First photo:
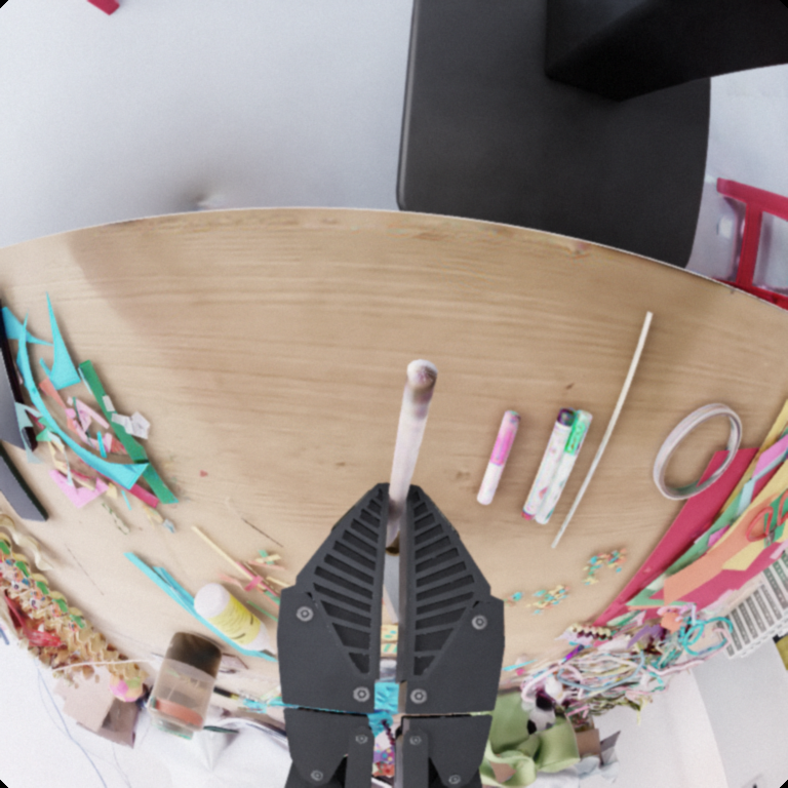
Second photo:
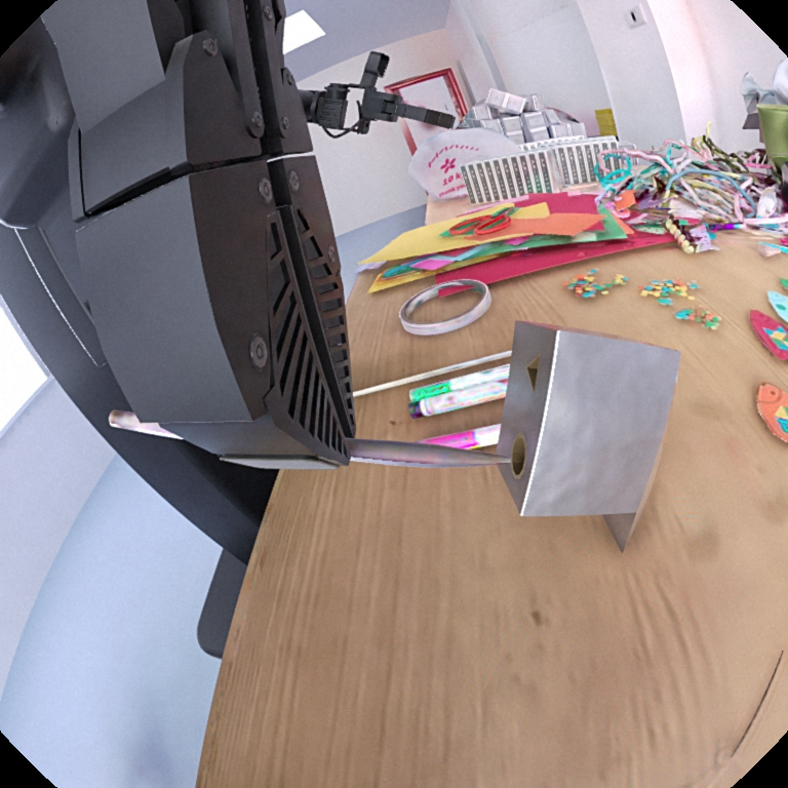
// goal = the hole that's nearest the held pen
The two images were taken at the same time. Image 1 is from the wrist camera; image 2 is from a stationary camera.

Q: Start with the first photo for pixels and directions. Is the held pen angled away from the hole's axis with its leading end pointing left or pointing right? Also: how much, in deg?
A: Left, 0.1°

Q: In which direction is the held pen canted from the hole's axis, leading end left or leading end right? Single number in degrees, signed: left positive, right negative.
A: 0.1

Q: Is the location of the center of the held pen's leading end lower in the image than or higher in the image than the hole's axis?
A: Lower
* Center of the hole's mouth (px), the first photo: (394, 543)
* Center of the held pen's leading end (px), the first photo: (387, 545)
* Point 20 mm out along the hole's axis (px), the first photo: (397, 532)
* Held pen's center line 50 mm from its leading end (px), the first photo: (393, 514)
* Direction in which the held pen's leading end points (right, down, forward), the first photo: [-0.07, 0.60, 0.80]
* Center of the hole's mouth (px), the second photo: (518, 455)
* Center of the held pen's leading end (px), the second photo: (509, 460)
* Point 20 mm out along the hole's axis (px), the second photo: (453, 452)
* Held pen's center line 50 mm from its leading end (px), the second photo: (334, 447)
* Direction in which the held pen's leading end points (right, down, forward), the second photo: [1.00, 0.08, -0.03]
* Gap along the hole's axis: 4.1 mm
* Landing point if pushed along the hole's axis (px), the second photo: (523, 460)
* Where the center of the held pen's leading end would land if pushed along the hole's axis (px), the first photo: (386, 547)
